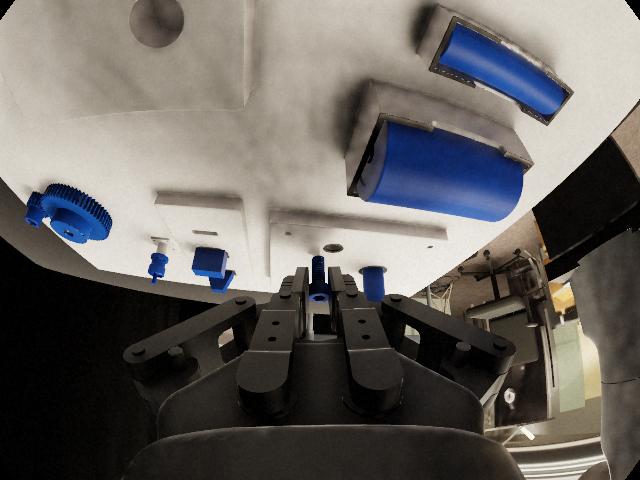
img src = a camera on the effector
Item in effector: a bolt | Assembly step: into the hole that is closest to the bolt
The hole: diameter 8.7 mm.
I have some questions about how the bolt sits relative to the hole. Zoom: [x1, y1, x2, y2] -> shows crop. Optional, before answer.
[280, 230, 380, 330]
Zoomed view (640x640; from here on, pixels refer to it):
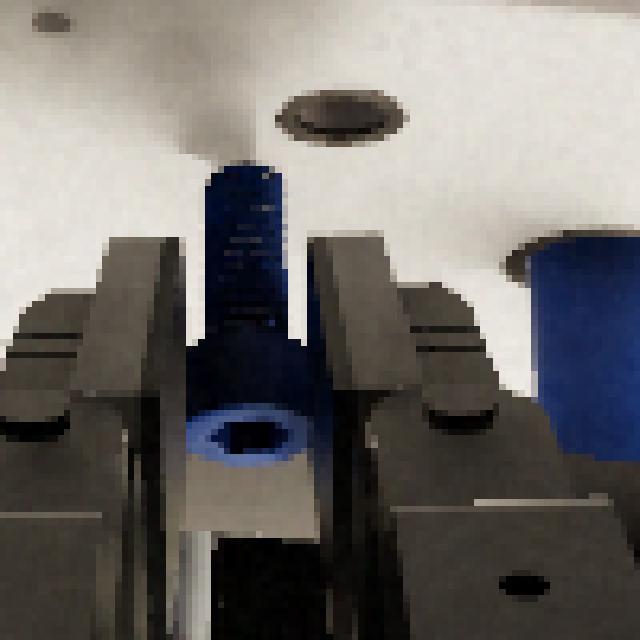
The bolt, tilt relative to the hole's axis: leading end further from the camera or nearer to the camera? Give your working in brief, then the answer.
If it were straight, the bolt would be seen about 66° from end-on
It's seen about 55° from end-on
Its rear end leans 66 - 55 = 11° nearer to the camera, so its leading end points further from the camera
Final answer: Further
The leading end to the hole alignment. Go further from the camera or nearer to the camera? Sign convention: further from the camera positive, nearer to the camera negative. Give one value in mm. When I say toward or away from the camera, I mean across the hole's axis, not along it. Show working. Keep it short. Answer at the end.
Leading end at (243, 183), hole at (341, 118)
Gap along the axis ≈ 3.3 mm
Pushed straight in, it lands at (244, 153)
Its miss has a component of 35.0 px further from the camera
Scale that way ≈ 4.4 px/mm
Offset = 35.0 / 4.4 = 8.0 mm
Final answer: -8.0
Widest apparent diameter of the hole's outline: 91 px
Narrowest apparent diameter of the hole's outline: 40 px
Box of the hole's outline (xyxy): [296, 98, 387, 138]
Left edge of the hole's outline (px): (296, 118)
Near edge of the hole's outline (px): (343, 97)
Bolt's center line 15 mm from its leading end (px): (246, 311)
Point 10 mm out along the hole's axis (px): (342, 213)
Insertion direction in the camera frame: [0.01, -0.88, 0.47]
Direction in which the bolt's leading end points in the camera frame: [-0.02, -0.78, 0.63]
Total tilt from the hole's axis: 11 degrees
